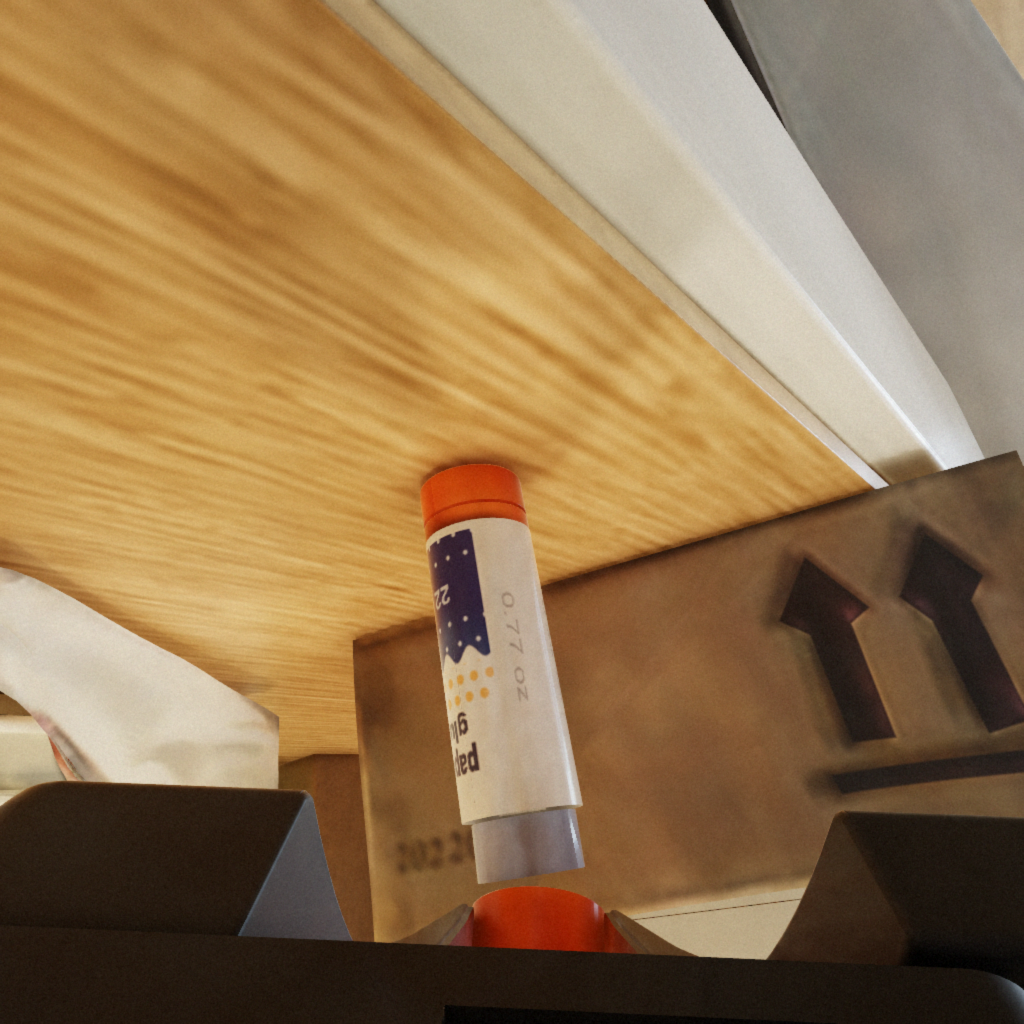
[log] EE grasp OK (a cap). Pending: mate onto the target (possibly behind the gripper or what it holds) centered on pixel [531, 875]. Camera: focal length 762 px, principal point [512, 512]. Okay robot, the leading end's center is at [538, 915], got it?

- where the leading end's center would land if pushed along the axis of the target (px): [532, 875]
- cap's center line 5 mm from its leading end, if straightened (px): [542, 944]
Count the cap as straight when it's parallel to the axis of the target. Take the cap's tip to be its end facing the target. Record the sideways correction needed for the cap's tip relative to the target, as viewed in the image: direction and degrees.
Left, 10.6°
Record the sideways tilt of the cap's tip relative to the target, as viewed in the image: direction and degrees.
Right, 10.6°
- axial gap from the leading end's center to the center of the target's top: 7.3 mm
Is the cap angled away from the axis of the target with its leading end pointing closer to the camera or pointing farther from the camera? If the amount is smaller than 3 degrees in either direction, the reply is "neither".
farther
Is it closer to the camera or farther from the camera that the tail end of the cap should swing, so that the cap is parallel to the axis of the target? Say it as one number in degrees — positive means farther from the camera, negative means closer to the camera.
25.1
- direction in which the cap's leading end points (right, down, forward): [0.06, -0.65, 0.76]
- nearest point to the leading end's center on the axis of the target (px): [537, 915]
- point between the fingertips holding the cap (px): [531, 927]
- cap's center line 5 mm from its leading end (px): [537, 942]
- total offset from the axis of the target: 0.3 mm
